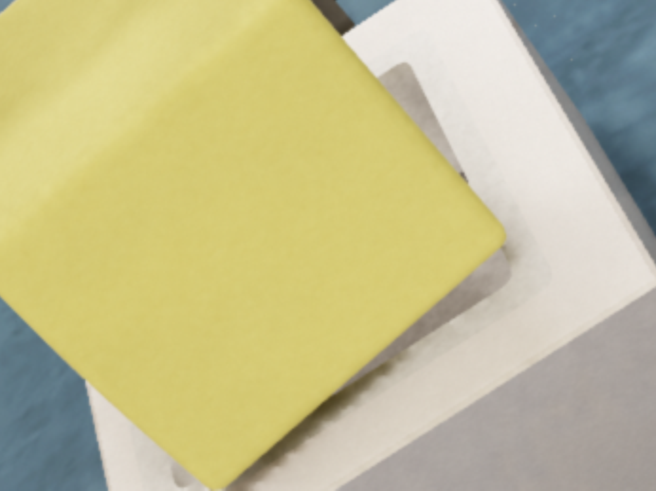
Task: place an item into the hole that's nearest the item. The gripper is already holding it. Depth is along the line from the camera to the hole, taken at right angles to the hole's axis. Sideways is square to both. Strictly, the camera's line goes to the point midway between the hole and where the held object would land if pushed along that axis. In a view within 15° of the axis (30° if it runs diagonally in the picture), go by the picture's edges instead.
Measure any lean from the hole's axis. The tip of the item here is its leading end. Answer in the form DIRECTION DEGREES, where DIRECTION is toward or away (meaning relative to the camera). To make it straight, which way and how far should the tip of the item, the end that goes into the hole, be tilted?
away 5
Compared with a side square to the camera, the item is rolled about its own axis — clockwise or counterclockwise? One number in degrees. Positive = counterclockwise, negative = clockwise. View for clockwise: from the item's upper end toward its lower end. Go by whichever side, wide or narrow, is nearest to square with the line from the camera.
-6
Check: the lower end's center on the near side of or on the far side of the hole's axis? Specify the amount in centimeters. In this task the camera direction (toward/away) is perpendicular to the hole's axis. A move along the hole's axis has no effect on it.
1.14 cm to the near side
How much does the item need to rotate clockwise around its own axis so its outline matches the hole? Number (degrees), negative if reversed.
10
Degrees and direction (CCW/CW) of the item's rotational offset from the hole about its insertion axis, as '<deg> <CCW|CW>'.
10 CCW
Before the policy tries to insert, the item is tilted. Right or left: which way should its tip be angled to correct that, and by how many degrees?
Left, 2 degrees
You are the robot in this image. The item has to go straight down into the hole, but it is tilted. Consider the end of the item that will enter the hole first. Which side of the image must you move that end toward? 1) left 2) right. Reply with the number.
1
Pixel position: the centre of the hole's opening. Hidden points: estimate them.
[299, 261]
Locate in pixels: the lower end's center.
[305, 280]
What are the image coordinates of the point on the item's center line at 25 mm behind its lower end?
[227, 200]
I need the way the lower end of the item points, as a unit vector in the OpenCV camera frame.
[0.57, 0.65, 0.50]
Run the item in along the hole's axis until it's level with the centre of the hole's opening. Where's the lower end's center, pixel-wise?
[318, 294]
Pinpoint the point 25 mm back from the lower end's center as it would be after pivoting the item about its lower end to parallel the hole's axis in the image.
[236, 202]
